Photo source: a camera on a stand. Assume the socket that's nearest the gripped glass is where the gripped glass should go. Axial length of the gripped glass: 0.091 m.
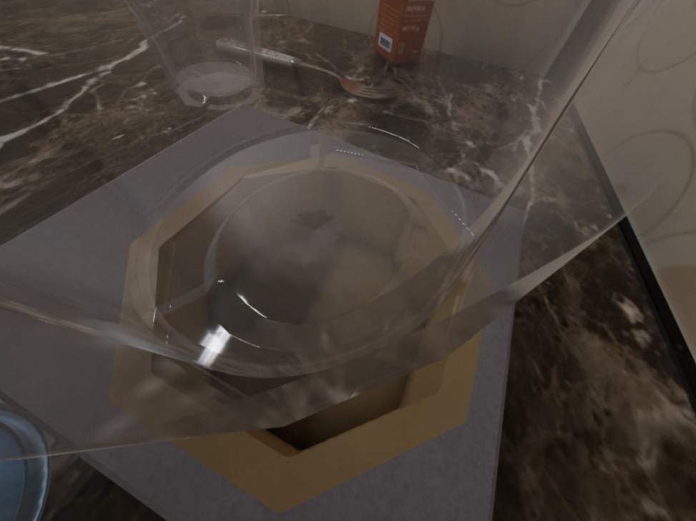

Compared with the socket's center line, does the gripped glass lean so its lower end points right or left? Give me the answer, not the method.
Right
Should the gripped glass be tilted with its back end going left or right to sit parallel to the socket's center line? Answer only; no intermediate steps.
Right
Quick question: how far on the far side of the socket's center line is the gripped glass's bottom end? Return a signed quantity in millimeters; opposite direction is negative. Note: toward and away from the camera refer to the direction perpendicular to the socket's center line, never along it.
0.4
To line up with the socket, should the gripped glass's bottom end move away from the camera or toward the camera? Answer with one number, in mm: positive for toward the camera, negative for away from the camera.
0.4
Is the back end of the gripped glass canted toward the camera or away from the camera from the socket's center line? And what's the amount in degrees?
Away, 3°
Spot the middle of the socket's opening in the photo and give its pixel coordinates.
[319, 263]
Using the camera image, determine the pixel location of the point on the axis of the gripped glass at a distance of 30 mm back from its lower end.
[270, 90]
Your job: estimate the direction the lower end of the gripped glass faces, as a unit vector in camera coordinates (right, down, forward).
[0.07, 0.61, 0.79]
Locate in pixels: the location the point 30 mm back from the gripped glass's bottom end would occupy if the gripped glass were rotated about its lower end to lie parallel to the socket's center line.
[314, 94]
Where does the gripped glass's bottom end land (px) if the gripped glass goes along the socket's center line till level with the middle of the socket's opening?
[317, 261]
